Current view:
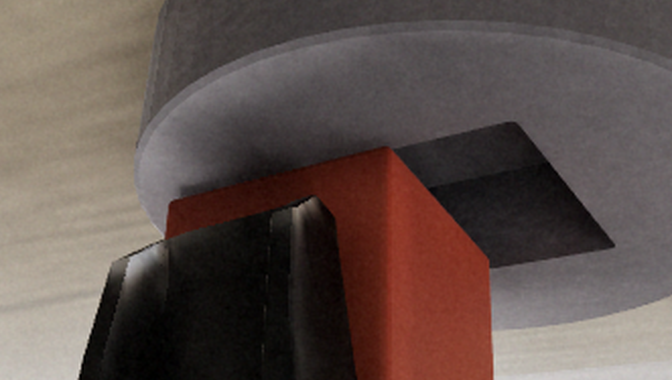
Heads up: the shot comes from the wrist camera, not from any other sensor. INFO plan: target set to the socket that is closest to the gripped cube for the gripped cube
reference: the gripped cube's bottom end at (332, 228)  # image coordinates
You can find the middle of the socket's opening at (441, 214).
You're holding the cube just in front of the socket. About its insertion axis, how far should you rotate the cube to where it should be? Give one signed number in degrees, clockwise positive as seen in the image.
-2°

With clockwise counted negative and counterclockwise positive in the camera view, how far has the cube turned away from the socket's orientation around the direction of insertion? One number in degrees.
-2°

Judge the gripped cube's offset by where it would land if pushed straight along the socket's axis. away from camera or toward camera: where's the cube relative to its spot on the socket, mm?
away from camera, 3.6 mm

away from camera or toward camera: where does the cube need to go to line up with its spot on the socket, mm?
toward camera, 3.6 mm

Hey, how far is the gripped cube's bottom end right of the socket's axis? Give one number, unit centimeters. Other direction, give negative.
-1.28

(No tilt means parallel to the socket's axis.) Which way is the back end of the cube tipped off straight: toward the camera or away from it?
The back end is tipped toward the camera.

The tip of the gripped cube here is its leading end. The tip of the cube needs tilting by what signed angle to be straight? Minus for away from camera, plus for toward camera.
+2°

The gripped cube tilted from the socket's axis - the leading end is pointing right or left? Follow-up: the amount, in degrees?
Left, 2°

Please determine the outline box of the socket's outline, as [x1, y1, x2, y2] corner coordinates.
[259, 119, 617, 286]

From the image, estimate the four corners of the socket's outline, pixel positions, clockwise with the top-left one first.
(259, 181), (515, 119), (617, 247), (386, 286)

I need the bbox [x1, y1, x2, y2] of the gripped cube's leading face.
[166, 141, 491, 296]

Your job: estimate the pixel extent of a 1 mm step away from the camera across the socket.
4.0

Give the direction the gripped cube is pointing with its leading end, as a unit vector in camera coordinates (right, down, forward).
[0.07, -0.87, 0.49]

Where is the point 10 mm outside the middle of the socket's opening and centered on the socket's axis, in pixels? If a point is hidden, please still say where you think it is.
(440, 293)

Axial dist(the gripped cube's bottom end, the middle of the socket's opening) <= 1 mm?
Yes

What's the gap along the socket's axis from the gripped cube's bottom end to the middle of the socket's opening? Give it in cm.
0.07 cm

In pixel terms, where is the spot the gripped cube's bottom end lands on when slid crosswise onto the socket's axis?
(441, 220)

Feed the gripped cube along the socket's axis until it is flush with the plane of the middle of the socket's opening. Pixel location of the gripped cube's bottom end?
(332, 223)

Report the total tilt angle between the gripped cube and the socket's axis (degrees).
2°
